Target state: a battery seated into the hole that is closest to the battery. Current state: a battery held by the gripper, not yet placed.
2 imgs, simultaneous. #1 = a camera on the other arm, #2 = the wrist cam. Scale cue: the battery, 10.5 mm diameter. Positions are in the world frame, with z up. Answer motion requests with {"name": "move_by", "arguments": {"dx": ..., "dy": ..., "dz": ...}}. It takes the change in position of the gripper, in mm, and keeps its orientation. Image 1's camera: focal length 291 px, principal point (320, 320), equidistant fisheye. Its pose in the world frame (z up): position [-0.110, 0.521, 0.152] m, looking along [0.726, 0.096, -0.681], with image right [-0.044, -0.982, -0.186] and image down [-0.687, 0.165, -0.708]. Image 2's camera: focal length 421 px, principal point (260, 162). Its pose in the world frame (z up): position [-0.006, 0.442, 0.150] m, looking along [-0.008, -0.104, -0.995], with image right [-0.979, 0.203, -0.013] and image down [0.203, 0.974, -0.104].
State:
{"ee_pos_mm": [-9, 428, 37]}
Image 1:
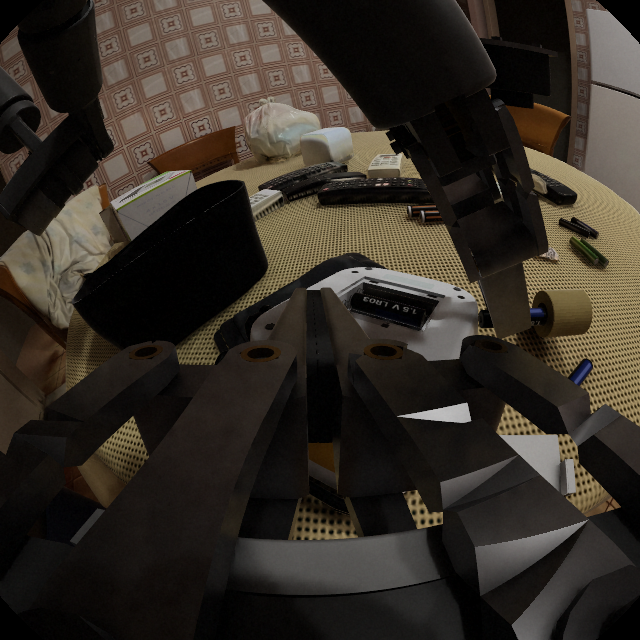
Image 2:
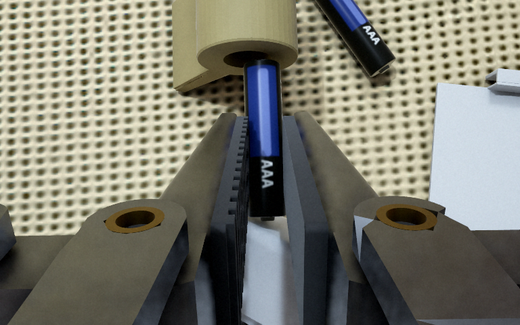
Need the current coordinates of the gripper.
[-9, 428, 37]

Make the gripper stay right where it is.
{"name": "move_by", "arguments": {"dx": 0, "dy": 0, "dz": 0}}
